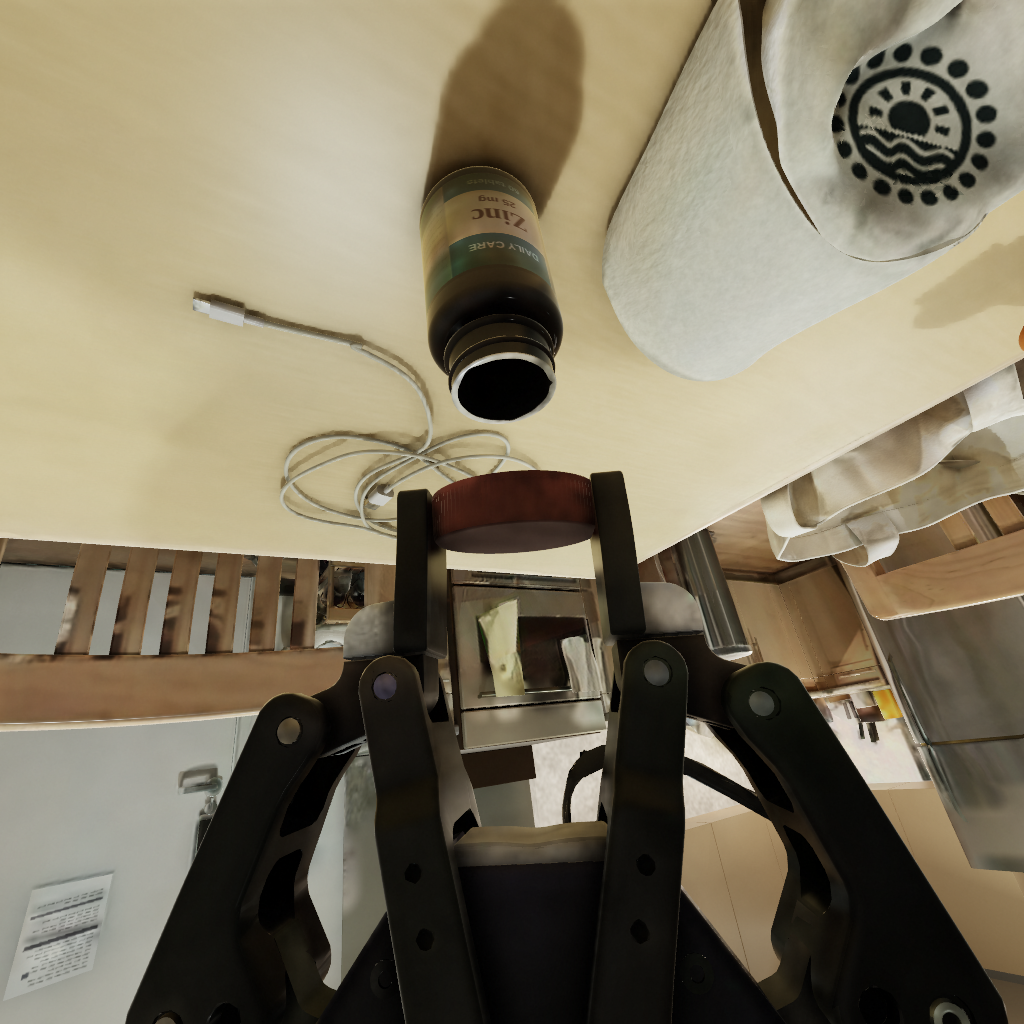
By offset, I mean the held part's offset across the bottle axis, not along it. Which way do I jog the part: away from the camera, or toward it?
away
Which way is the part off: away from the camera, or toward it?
toward
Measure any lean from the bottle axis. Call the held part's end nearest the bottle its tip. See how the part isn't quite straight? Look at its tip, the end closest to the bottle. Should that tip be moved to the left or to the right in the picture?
Left
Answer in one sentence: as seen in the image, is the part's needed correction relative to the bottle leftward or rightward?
Its needed correction is rightward.
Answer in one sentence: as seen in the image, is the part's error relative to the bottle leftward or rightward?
Its error is leftward.
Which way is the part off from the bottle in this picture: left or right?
left
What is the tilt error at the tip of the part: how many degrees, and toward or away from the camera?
11.8° toward the camera
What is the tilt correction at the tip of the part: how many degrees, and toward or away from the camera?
11.8° away from the camera
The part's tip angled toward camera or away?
toward
